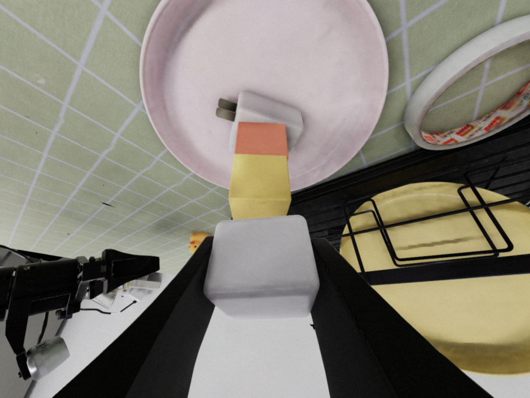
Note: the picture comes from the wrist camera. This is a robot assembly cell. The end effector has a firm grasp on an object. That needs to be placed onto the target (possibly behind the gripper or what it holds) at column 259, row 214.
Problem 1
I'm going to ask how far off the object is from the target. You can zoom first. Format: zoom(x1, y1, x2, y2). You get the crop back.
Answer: zoom(140, 80, 440, 380)
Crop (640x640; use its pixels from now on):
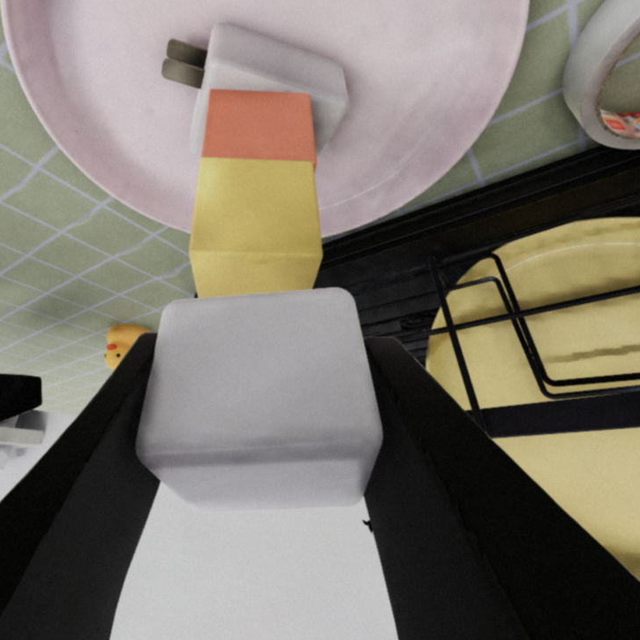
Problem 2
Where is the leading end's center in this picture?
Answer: (265, 338)
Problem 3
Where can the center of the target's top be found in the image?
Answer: (254, 287)
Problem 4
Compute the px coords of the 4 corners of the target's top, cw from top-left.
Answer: (187, 253), (324, 256), (305, 313), (199, 311)
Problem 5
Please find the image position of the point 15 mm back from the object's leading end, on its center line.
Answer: (266, 413)
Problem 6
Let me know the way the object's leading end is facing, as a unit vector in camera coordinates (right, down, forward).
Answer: [-0.02, -0.72, 0.69]
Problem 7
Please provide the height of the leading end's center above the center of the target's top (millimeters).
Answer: 23.7 mm
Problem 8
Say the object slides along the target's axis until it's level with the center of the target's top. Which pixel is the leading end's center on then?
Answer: (265, 243)
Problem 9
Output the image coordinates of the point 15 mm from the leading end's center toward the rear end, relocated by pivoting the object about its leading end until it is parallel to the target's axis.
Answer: (265, 417)
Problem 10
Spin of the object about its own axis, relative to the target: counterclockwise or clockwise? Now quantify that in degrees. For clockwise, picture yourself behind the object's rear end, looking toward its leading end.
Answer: Counterclockwise, 9°
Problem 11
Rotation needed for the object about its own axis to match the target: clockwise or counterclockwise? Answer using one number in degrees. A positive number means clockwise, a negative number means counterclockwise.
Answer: 9
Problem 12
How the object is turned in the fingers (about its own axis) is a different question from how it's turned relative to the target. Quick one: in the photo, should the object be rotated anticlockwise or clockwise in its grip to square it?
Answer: It should be rotated clockwise in its grip.
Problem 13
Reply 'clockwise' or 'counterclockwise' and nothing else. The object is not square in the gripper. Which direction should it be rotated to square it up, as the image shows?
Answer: clockwise
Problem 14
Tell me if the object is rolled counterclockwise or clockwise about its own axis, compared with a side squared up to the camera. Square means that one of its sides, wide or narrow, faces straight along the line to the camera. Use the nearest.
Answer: Counterclockwise
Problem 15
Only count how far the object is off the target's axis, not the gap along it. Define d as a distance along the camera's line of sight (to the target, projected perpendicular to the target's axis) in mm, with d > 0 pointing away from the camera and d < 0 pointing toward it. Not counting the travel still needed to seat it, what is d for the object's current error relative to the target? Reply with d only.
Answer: -22.3
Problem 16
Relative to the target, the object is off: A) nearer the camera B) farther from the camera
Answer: A
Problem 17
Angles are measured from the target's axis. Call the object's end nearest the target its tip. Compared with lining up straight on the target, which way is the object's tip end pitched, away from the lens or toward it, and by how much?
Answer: Away from the lens, 11°
